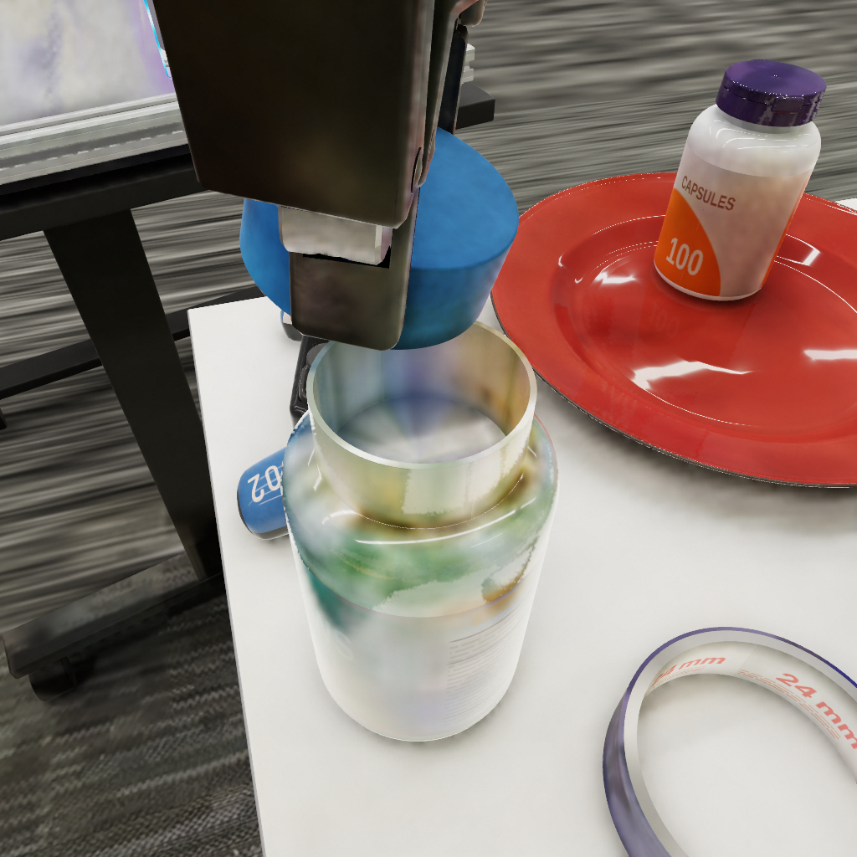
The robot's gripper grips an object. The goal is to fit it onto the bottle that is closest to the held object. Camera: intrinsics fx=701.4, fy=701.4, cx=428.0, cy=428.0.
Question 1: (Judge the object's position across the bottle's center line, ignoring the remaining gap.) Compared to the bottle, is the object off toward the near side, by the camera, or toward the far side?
Toward the far side, 27.4 mm.

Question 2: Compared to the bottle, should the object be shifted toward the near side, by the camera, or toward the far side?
Toward the near side, 27.4 mm.

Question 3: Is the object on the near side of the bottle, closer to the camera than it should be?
No

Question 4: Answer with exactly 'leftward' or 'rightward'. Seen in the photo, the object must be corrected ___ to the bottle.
rightward

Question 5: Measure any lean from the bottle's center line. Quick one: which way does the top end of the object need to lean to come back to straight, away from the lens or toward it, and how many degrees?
Away from the lens, 5°

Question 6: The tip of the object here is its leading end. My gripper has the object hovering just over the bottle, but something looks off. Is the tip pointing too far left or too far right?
Too far left.

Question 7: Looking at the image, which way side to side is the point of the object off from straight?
Left

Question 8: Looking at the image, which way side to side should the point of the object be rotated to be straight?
Right
